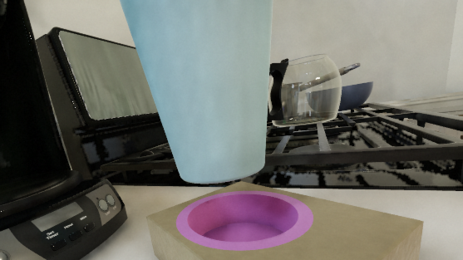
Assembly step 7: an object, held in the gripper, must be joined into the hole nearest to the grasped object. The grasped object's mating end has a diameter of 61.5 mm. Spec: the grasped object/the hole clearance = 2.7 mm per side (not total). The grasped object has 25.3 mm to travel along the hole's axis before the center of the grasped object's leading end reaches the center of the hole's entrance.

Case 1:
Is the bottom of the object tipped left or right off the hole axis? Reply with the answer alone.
right
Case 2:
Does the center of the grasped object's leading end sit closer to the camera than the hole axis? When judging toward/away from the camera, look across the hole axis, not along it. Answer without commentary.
no
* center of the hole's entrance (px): (239, 213)
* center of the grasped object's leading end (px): (221, 171)
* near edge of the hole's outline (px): (244, 241)
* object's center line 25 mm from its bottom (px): (215, 134)
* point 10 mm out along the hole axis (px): (237, 198)
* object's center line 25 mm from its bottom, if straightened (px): (216, 133)
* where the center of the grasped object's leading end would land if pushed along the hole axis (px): (225, 205)
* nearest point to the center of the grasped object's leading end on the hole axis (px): (235, 175)
